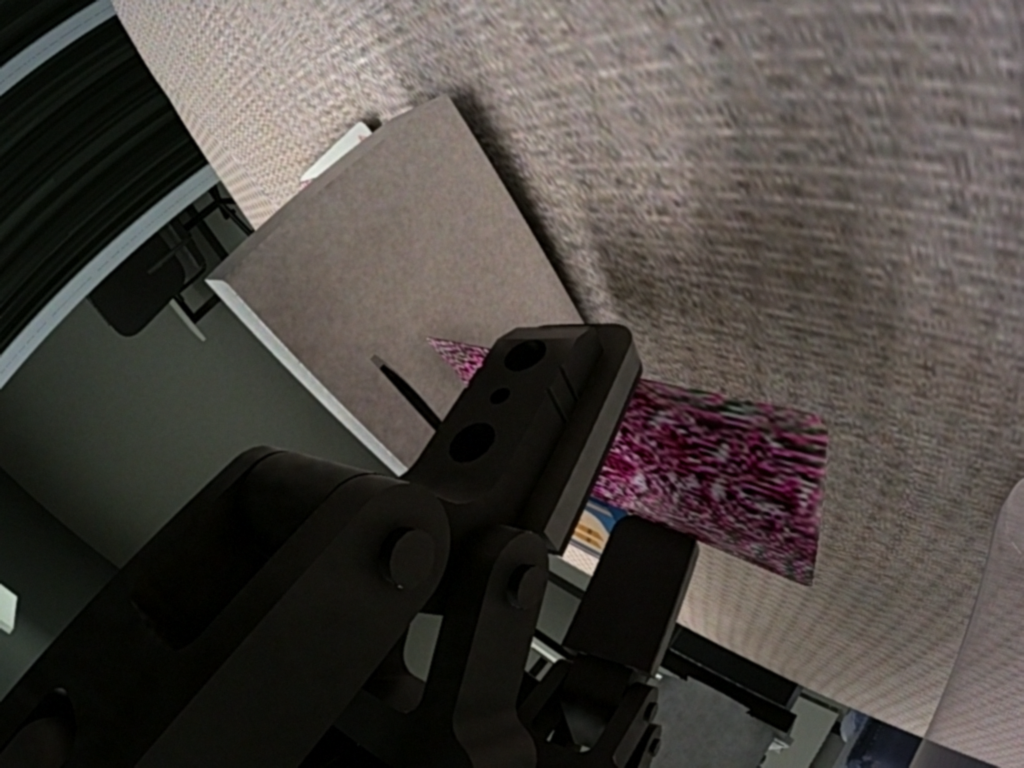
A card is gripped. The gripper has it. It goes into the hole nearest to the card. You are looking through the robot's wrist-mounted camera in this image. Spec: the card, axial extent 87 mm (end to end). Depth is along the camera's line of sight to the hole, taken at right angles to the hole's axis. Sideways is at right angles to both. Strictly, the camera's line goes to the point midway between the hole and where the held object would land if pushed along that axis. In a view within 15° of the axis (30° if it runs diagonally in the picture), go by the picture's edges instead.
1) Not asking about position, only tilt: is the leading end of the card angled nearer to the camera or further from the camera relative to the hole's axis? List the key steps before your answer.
Leading end at (483, 410)
50 mm back along its center line: (646, 467)
If it were straight, that would be at (639, 465)
The difference has a component of 7.7 px further from the camera
At about 2.59 px/mm, that's 7.7 / 2.59 = 3.0 mm
Its tail end leans asin(3.0 / 50) = 3° that way, so its leading end points nearer to the camera
Answer: nearer
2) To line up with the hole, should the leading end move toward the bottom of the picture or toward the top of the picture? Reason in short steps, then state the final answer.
Leading end at (483, 410), hole at (447, 435)
Gap along the axis ≈ 10.8 mm
Pushed straight in, it lands at (459, 401)
Its miss has a component of 36.4 px toward the top of the picture
Scale that way ≈ 3.61 px/mm
Offset = 36.4 / 3.61 = 10.1 mm
Answer: down
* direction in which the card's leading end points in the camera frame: [-0.69, -0.20, 0.70]
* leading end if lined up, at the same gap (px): (470, 446)
